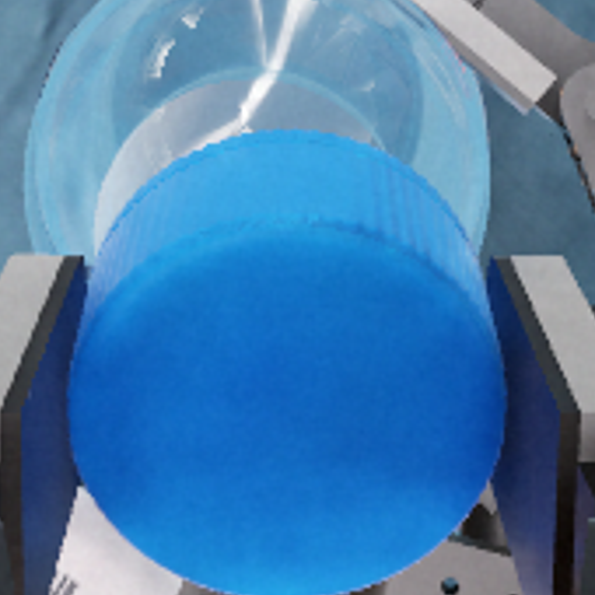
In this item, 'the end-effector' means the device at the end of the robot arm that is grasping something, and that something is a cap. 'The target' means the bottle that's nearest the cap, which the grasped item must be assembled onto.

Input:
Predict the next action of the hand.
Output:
Tilt the cap's tail end 17° toward the top of the picture, pivoting on its leading end. Shift the cap 3.8 mm to the left and 6.5 mm toward the top of the picture. Then push it straight on.
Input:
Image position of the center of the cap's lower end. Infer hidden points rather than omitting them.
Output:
(286, 310)
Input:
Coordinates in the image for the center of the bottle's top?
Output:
(250, 236)
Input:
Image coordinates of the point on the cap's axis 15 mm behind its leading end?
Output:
(287, 392)
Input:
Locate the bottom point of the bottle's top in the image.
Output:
(250, 395)
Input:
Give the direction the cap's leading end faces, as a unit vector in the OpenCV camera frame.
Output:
[-0.02, -0.29, 0.96]
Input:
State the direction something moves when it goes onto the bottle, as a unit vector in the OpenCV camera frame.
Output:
[-0.03, 0.00, 1.00]
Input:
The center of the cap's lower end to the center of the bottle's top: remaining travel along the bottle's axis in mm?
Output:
Hard to tell when looking along the axis: roughly 3 to 21 mm. A side view would help.
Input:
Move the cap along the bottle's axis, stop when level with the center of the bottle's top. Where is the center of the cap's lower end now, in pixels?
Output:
(286, 296)
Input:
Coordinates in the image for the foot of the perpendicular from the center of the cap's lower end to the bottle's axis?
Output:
(249, 247)
